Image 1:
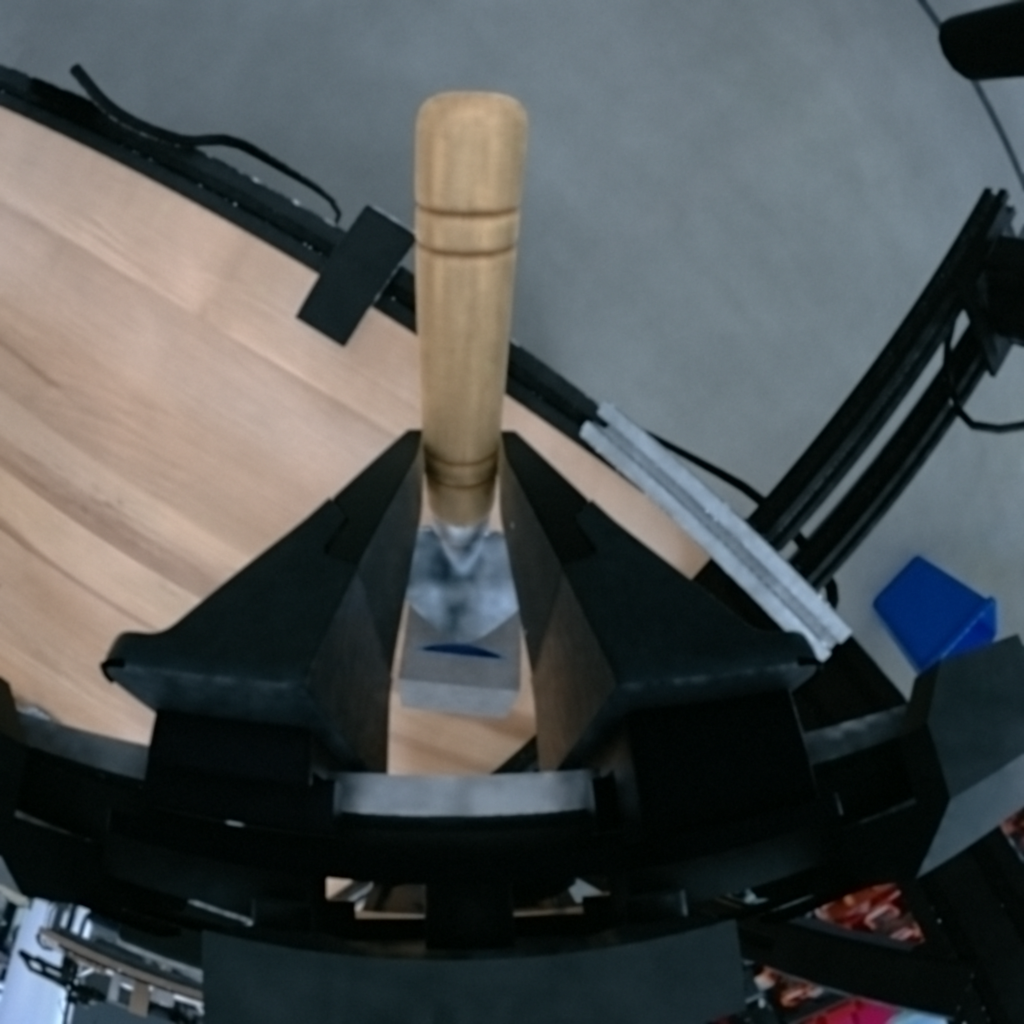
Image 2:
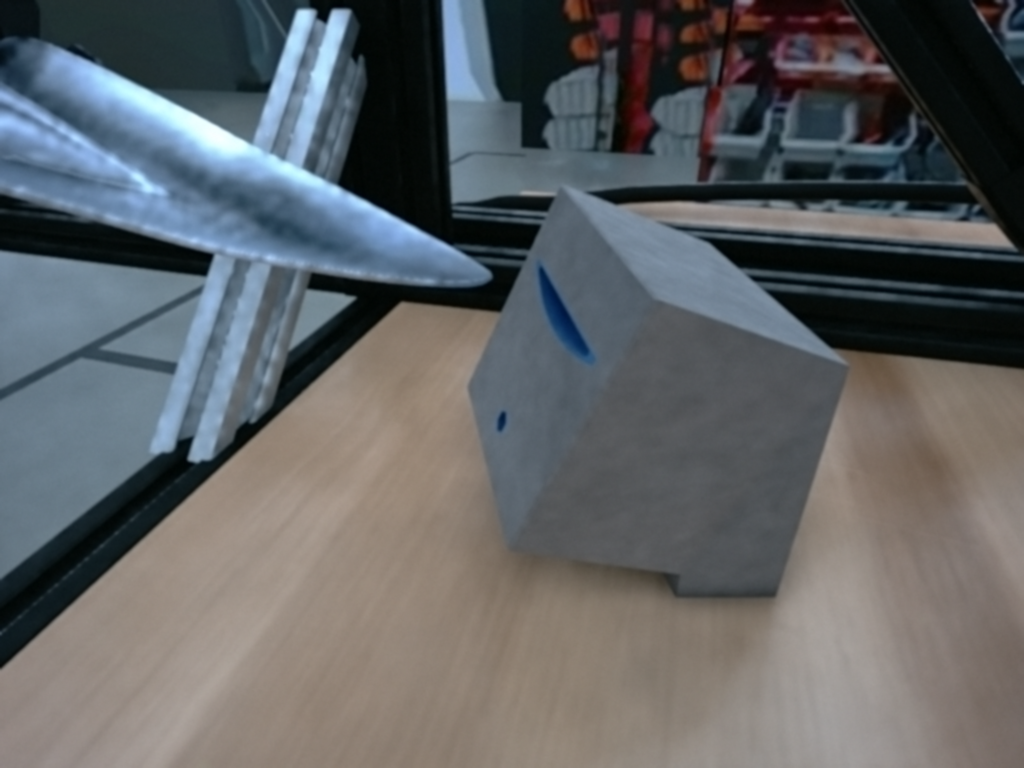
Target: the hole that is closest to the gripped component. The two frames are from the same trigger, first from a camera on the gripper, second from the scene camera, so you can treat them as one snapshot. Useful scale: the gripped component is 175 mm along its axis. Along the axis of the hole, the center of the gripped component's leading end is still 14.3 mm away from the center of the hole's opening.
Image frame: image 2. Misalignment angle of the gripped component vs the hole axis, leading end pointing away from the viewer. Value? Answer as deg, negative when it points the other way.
5

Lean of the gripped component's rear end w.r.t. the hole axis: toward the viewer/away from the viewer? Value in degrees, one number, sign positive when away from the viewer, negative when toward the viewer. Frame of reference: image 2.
-5

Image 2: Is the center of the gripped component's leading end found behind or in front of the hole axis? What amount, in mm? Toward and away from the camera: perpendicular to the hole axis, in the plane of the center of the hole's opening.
In front, 1.5 mm

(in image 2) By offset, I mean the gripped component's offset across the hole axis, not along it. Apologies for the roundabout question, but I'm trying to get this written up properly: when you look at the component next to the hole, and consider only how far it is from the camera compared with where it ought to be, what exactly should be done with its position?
Move it farther from the camera

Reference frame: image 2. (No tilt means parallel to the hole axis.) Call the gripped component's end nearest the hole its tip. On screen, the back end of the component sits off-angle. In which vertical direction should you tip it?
Up
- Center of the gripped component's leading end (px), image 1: x=463, y=642
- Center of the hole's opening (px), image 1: x=462, y=649
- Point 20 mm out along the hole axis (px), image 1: x=466, y=628
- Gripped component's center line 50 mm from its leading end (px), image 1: x=462, y=571
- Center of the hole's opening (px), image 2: x=557, y=313
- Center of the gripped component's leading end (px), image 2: x=491, y=276
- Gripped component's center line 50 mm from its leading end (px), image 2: x=146, y=178
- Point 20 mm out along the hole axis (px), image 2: x=452, y=281
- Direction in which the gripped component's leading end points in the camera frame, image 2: [0.87, 0.17, 0.46]
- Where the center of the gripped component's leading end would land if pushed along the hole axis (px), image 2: x=565, y=300
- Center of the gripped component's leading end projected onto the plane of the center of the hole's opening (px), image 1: x=460, y=656

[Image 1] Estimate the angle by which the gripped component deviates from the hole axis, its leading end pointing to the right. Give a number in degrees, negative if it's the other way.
5
